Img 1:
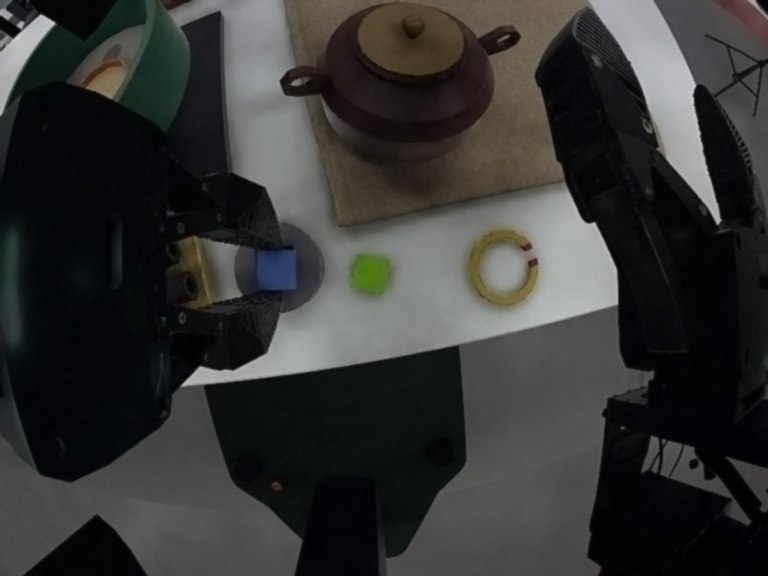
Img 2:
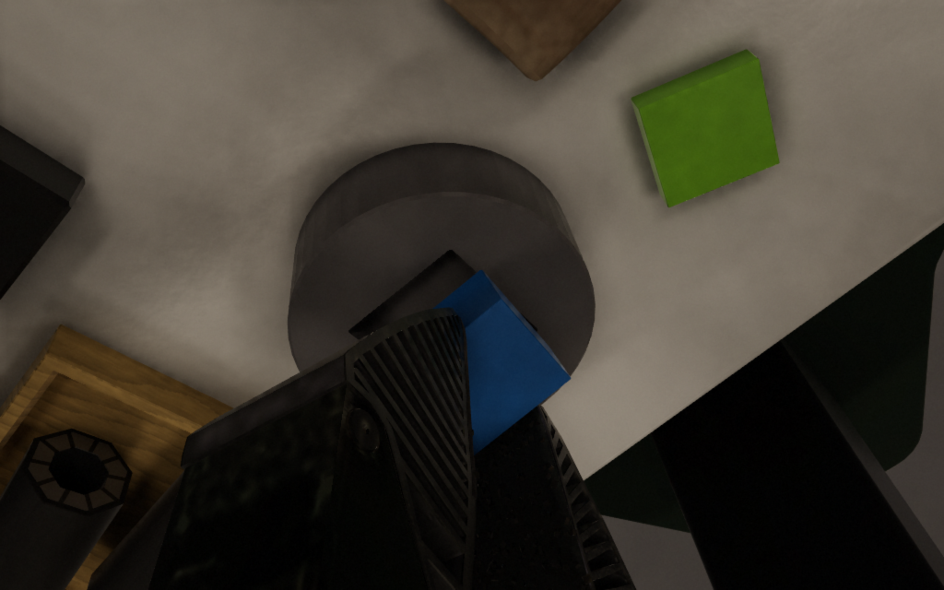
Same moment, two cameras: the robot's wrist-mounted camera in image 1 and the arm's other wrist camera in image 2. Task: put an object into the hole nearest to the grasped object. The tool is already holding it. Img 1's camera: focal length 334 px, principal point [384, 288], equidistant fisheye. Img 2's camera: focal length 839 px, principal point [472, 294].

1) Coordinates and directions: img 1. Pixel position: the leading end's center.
[277, 270]
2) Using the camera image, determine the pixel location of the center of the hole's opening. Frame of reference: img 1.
[275, 267]
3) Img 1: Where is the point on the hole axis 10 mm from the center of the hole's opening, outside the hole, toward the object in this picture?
[271, 267]
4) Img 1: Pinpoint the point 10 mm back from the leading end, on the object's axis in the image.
[276, 270]
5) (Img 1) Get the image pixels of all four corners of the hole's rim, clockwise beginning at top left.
[254, 250], [292, 245], [297, 285], [259, 290]
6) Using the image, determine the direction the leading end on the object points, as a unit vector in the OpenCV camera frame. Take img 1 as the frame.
[-0.25, -0.05, 0.97]
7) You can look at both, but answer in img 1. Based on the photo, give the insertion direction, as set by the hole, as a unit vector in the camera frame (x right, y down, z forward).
[-0.05, -0.05, 1.00]
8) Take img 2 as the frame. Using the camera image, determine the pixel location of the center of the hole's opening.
[444, 330]
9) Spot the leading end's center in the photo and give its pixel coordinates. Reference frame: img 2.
[467, 348]
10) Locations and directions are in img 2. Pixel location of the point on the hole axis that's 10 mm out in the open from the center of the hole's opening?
[449, 362]
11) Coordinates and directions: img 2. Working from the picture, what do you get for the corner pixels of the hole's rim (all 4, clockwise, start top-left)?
[347, 331], [450, 248], [538, 329], [439, 402]
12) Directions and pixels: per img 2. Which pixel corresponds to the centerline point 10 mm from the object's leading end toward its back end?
[483, 376]
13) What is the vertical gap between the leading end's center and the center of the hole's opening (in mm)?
6.8
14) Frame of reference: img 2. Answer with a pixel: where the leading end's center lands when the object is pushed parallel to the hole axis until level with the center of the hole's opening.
[463, 326]
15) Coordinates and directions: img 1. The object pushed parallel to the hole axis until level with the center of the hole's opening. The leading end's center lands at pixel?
[280, 270]
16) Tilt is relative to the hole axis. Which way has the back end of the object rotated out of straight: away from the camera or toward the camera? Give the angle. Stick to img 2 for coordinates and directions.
Toward the camera, 5°
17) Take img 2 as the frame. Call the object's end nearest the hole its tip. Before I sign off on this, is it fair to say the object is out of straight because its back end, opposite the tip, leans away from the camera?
No
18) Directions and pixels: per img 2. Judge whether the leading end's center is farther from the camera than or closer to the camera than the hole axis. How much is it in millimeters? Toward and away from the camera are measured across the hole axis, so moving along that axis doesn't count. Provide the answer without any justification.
0.1 mm closer
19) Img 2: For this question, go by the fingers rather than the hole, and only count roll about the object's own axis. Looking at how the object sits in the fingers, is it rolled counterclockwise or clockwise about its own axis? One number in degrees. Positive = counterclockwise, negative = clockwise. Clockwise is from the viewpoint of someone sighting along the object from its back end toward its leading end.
1
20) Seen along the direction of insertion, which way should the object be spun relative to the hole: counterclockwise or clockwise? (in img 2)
It should be spun counterclockwise.
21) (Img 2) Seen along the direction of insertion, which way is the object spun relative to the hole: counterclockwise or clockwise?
It's spun clockwise.
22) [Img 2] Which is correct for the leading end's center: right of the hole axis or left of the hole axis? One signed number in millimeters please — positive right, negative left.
3.9
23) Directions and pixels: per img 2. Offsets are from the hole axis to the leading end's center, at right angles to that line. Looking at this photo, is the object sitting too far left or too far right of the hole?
It's sitting too far right.
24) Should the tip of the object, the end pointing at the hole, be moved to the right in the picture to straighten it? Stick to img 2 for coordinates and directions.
Yes
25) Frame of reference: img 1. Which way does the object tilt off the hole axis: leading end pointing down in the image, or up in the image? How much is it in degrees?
0 degrees
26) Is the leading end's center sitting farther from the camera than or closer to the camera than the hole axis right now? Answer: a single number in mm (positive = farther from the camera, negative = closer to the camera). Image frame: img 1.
-3.6
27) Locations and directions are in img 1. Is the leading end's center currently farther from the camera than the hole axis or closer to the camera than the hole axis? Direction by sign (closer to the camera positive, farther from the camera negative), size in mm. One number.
3.6
